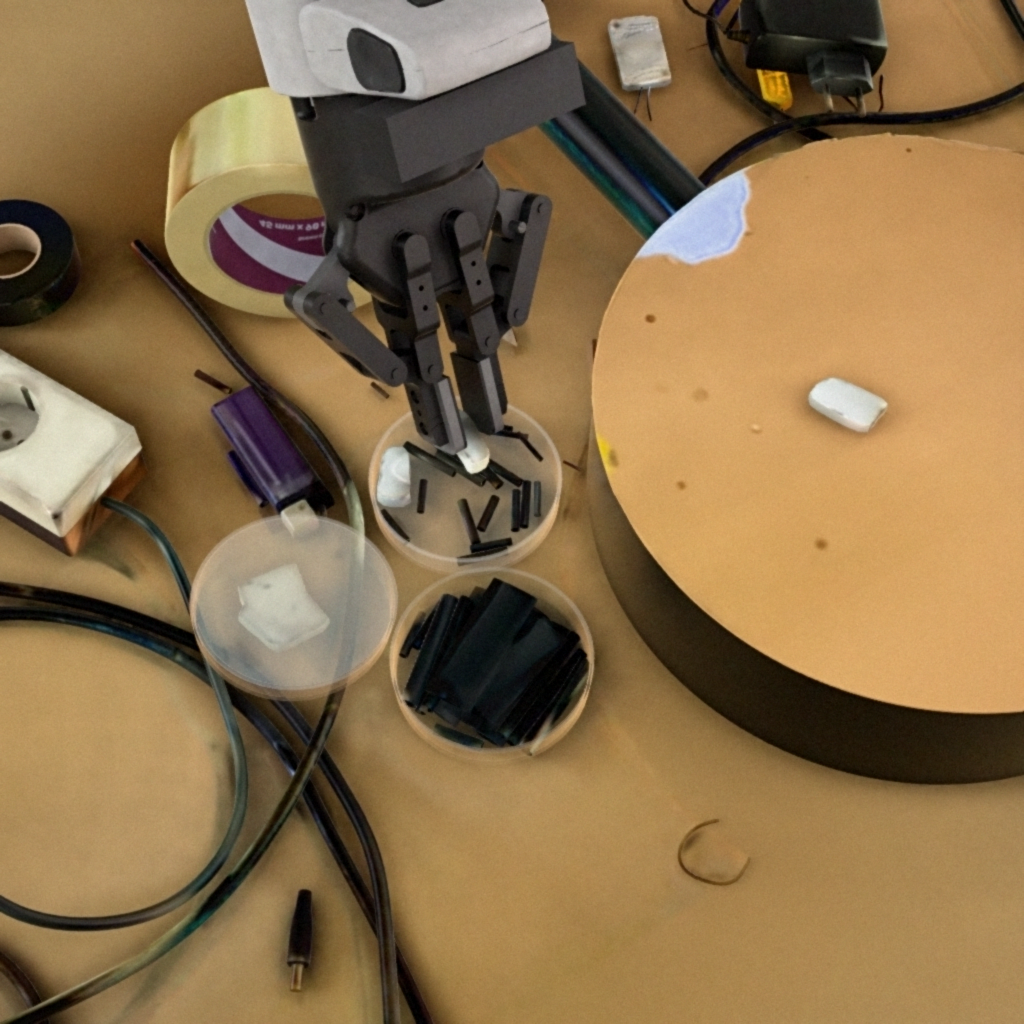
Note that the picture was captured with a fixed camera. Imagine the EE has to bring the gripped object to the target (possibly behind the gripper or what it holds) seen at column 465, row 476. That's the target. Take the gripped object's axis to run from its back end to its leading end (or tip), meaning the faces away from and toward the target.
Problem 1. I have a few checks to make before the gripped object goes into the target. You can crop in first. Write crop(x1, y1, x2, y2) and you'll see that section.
crop(250, 330, 640, 720)
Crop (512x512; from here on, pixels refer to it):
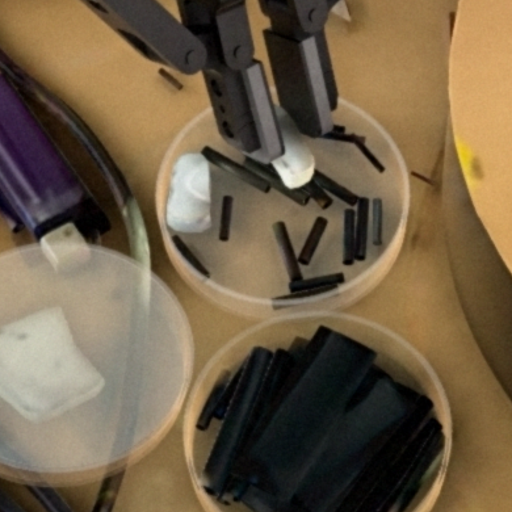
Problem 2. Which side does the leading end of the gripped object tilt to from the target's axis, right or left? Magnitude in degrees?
Left, 6.7°
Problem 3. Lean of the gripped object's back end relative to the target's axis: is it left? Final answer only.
No
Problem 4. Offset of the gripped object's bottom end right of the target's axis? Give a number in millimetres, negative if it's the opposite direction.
0
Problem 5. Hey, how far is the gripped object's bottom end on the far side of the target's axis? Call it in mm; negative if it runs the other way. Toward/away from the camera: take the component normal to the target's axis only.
0
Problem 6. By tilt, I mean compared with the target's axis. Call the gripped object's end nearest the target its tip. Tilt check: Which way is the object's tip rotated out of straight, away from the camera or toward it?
The tip is rotated 9.6° toward the camera.
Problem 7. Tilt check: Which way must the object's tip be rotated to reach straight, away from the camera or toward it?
The tip must be rotated 9.6° away from the camera.
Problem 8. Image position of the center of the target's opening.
[282, 191]
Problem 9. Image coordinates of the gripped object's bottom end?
[282, 152]
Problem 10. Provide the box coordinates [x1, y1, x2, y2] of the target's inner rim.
[160, 89, 404, 298]
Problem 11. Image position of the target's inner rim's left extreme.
[160, 196]
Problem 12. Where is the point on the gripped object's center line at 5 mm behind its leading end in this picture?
[283, 142]
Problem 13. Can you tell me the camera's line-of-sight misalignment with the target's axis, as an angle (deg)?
31.2°
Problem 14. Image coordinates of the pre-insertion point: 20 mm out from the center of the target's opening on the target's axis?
[281, 162]
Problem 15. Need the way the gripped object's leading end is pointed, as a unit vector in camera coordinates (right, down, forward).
[-0.11, 0.64, 0.76]
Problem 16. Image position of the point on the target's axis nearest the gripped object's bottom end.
[281, 153]
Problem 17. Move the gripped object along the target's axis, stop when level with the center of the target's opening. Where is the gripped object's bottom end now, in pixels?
[283, 190]
